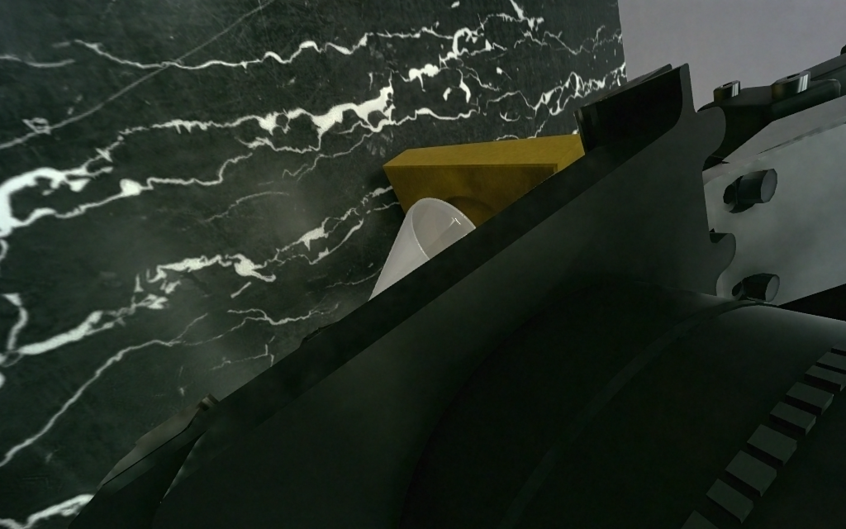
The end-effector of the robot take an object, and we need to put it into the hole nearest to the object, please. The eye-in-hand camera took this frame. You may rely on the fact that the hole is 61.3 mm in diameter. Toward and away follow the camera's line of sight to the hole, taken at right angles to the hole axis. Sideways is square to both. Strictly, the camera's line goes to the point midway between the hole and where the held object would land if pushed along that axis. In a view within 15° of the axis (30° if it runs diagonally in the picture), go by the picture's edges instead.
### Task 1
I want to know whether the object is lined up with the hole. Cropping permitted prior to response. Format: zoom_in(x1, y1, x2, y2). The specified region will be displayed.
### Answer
zoom_in(310, 90, 560, 340)
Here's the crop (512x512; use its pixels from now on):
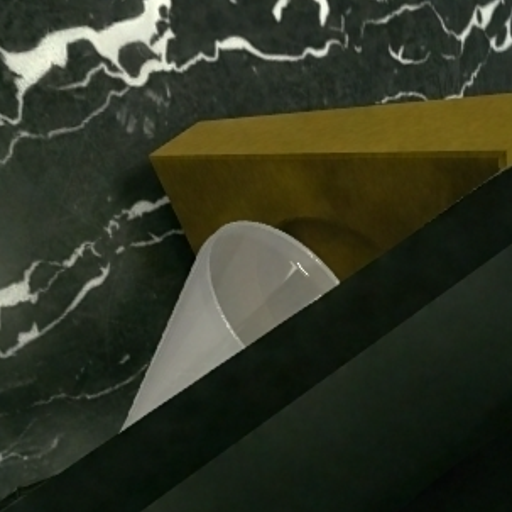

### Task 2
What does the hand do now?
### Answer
Swing the object's rear end 2 degrees toward the bottom of the picture and 3 degrees further from the camera, pivoting on its leading end. Move the object 12 mm toward the bottom of the picture and 14 mm nearer to the camera. Then push it straight in.
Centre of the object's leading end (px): [281, 317]
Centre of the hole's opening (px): [343, 320]
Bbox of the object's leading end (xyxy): [207, 220, 371, 400]
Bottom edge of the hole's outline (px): [427, 405]
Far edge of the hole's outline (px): [302, 355]
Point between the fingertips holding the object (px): [58, 494]
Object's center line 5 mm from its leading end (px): [269, 327]
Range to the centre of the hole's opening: 14.2 cm
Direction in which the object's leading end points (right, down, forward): [0.69, -0.59, 0.42]
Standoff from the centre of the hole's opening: 5 mm
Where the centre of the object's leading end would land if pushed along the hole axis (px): [292, 307]
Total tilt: 4 degrees
